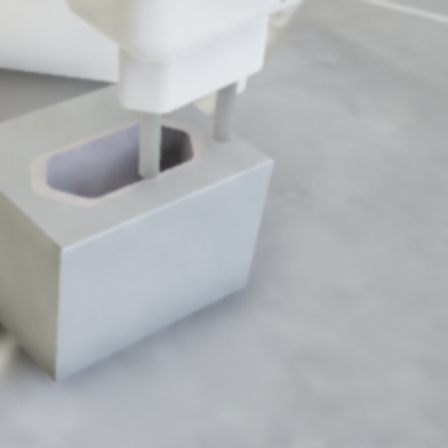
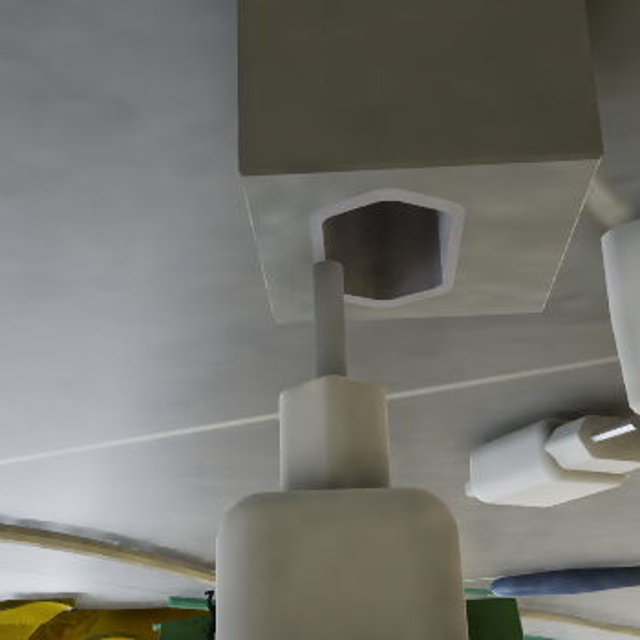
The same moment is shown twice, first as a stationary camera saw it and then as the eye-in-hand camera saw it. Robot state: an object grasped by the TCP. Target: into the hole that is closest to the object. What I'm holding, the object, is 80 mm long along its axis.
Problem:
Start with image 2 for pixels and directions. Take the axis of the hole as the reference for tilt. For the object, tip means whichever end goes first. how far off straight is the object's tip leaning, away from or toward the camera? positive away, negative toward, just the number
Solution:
+6°
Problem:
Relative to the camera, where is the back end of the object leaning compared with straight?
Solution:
Toward the camera
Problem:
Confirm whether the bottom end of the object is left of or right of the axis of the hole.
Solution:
left
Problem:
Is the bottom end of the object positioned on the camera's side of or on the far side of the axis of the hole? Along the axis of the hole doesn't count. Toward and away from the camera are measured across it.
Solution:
far side
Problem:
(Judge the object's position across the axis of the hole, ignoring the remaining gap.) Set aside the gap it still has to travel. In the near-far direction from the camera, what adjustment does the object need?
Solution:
Move it nearer the camera.
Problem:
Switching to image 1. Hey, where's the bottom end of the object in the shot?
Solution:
(186, 154)
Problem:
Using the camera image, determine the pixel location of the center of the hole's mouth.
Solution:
(120, 158)
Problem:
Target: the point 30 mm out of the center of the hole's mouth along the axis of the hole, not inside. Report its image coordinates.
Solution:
(133, 14)
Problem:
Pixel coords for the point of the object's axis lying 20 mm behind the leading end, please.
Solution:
(191, 64)
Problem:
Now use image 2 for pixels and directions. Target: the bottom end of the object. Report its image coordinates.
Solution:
(329, 297)
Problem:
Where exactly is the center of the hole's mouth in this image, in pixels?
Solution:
(386, 255)
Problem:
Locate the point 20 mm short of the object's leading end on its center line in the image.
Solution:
(334, 438)
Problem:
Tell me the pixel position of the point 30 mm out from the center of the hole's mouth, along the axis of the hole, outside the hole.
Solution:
(398, 488)
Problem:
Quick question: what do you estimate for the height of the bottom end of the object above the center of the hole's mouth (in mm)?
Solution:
1.8 mm
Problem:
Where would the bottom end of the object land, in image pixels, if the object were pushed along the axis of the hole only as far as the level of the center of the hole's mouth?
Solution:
(328, 285)
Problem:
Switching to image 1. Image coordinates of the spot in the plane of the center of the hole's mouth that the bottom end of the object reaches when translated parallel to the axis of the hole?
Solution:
(185, 162)
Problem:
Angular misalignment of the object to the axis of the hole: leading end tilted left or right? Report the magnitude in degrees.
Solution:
right, 4°
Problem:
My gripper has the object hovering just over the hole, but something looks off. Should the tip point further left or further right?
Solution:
Further left.
